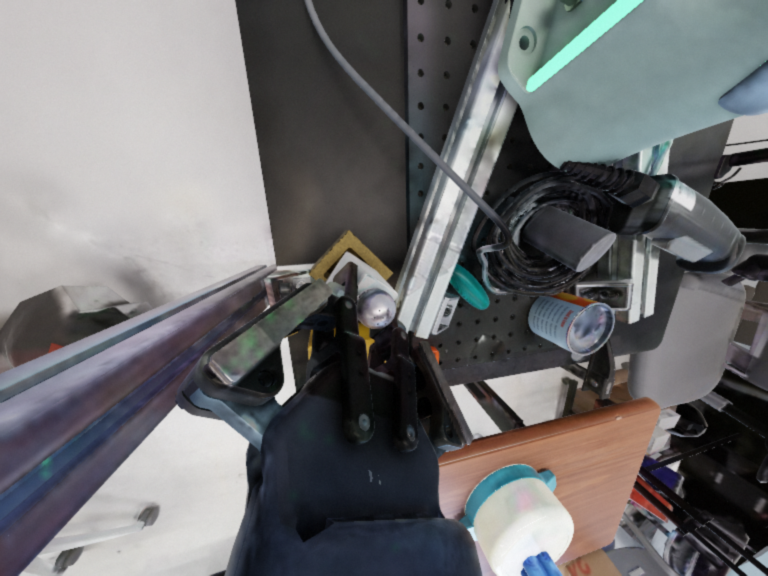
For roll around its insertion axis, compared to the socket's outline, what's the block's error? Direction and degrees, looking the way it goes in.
Counterclockwise 8°
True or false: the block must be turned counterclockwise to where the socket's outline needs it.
False
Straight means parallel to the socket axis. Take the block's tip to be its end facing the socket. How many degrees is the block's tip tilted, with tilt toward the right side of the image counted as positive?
-8°
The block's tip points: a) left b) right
a
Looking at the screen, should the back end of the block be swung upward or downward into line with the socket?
upward
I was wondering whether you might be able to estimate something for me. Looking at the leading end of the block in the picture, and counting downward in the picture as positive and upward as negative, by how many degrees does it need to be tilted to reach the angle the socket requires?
+5°
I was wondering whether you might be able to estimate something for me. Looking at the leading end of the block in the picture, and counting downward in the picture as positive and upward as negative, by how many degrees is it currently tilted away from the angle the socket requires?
-5°
